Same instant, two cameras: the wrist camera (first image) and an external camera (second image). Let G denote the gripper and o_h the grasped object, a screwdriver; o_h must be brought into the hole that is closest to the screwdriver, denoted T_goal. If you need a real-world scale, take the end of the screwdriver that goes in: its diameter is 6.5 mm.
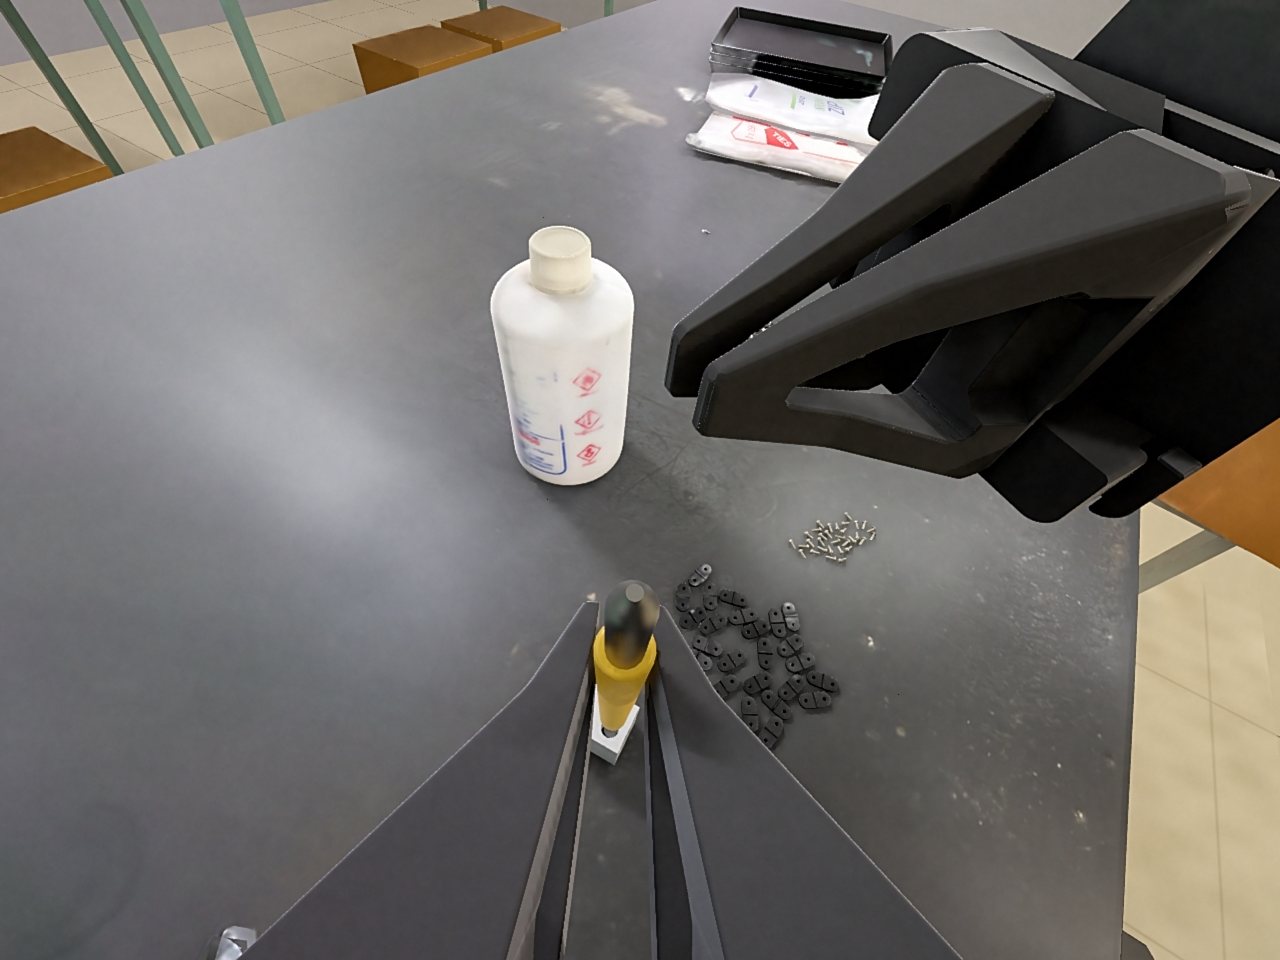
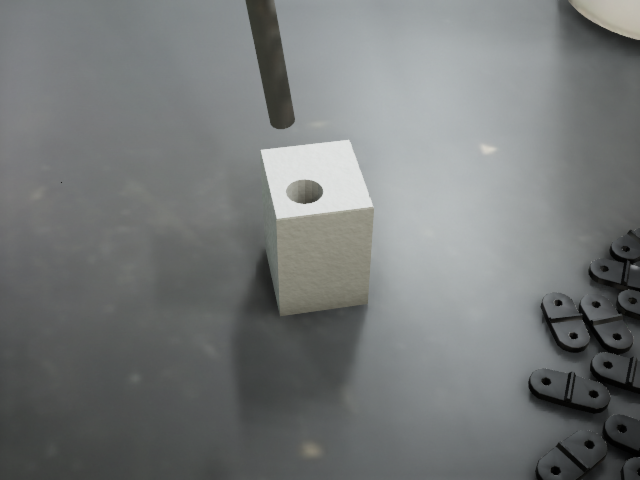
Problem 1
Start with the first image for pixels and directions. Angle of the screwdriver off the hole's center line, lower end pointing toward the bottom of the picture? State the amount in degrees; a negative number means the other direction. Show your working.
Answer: Lower end at (610, 730)
50 mm back along its center line: (611, 724)
If it were straight, that would be at (615, 707)
The difference has a component of 16.2 px toward the bottom of the picture
At about 2.41 px/mm, that's 16.2 / 2.41 = 6.7 mm
Its back end leans asin(6.7 / 50) = 8° that way, so its lower end points toward the top of the picture
=> -8
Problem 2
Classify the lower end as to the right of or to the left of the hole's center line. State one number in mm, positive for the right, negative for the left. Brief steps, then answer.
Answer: Lower end at (610, 730), hole at (610, 728)
Gap along the axis ≈ 26.8 mm
Pushed straight in, it lands at (608, 740)
Its miss has a component of 0.7 px to the left
Scale that way ≈ 1.76 px/mm
Offset = 0.7 / 1.76 = 0.4 mm
=> -0.4
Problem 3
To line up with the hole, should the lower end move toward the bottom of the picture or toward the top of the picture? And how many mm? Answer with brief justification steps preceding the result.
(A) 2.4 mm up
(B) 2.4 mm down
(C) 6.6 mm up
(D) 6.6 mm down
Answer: Lower end at (610, 730), hole at (610, 728)
Gap along the axis ≈ 26.8 mm
Pushed straight in, it lands at (608, 740)
Its miss has a component of 12.7 px toward the bottom of the picture
Scale that way ≈ 1.92 px/mm
Offset = 12.7 / 1.92 = 6.6 mm
=> C
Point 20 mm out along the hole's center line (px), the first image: (611, 720)
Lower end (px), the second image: (282, 122)
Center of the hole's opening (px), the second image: (304, 191)
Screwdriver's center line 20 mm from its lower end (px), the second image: (271, 59)
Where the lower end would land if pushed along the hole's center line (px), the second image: (285, 200)
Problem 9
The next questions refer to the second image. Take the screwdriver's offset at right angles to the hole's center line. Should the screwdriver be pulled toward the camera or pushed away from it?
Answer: pushed
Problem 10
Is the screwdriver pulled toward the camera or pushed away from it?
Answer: pulled
